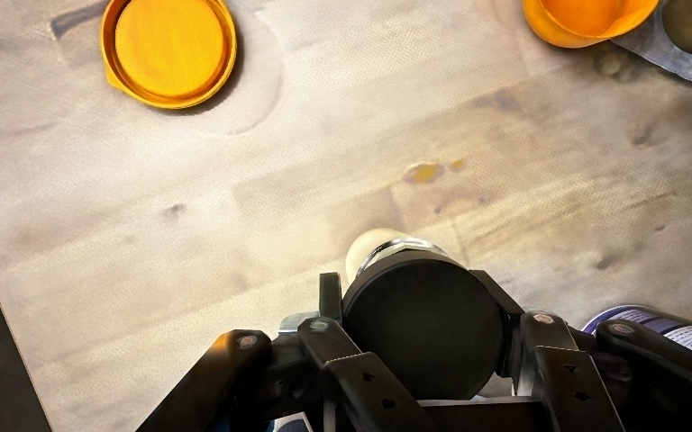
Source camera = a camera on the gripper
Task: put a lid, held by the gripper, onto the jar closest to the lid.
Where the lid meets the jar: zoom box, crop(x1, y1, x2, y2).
crop(270, 172, 530, 432)
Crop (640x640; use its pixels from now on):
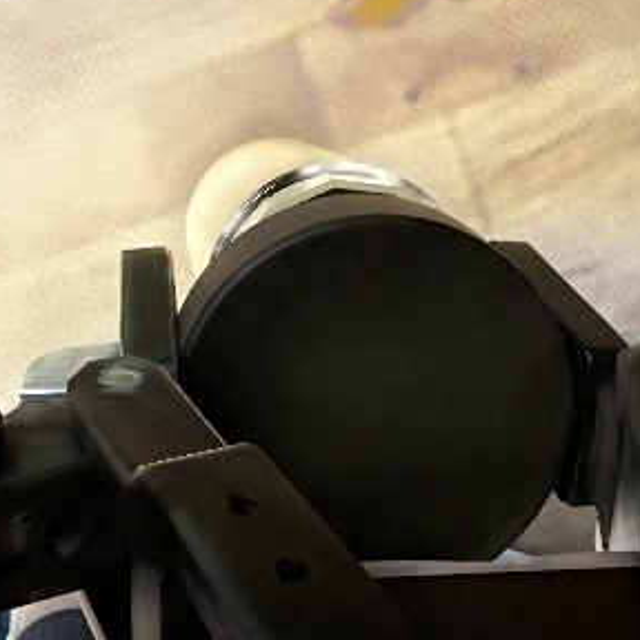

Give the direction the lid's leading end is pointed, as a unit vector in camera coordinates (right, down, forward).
[-0.05, -0.13, 0.99]

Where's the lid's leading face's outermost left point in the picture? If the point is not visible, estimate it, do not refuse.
(163, 380)

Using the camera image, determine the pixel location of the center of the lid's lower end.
(353, 377)

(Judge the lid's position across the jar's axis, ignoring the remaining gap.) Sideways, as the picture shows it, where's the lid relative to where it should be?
Too far left

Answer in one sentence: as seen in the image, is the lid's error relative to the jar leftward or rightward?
Its error is leftward.

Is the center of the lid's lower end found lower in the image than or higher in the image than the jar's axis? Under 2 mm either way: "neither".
neither

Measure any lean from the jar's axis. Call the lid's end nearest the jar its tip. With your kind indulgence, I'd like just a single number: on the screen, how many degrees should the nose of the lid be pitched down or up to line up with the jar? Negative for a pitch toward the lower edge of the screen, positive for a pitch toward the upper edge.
-5°

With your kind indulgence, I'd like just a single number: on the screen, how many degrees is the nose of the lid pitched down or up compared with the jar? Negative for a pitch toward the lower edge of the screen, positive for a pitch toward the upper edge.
+5°

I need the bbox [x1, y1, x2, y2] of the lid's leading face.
[164, 192, 539, 554]

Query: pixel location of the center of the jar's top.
(351, 309)

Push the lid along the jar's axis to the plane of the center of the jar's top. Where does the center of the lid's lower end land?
(311, 313)
